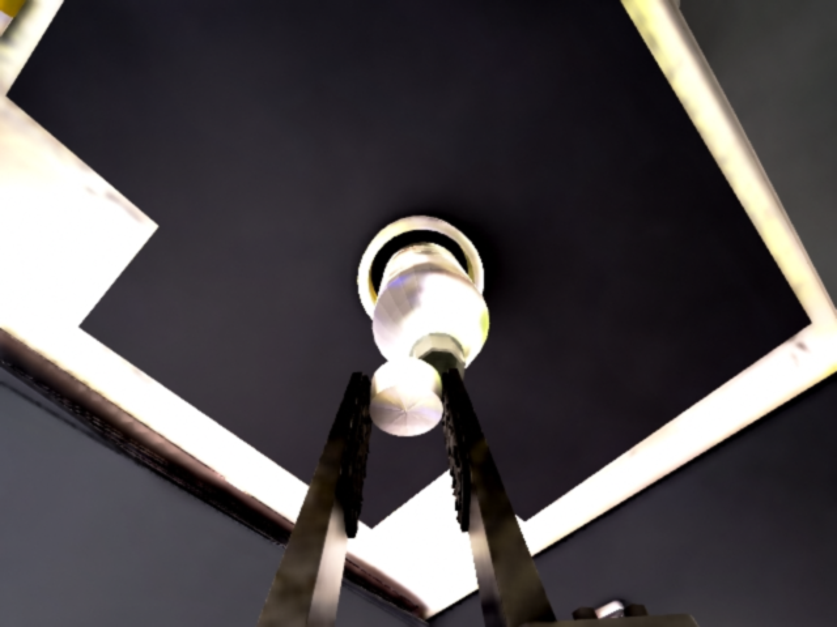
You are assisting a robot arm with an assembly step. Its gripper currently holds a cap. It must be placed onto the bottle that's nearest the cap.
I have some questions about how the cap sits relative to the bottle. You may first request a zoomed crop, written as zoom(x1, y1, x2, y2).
zoom(320, 290, 540, 510)
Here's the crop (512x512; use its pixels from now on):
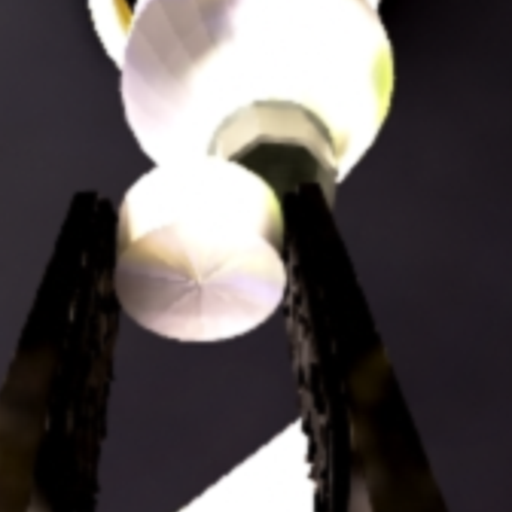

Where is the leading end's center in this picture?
(200, 214)

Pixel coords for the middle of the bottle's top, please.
(277, 189)

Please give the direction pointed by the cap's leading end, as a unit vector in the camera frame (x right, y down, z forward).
[-0.02, -0.52, 0.85]

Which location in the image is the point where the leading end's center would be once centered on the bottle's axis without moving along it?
(280, 205)

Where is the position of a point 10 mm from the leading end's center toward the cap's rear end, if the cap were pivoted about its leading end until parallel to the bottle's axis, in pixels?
(200, 245)

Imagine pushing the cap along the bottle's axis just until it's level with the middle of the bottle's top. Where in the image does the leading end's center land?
(200, 197)

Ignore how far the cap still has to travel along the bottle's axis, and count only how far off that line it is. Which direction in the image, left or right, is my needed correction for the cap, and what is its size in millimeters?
Right, 14 mm

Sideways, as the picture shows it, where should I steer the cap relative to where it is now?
Further right

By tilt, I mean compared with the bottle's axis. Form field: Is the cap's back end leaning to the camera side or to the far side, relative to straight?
The back end leans 12° to the far side.

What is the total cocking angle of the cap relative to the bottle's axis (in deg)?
12
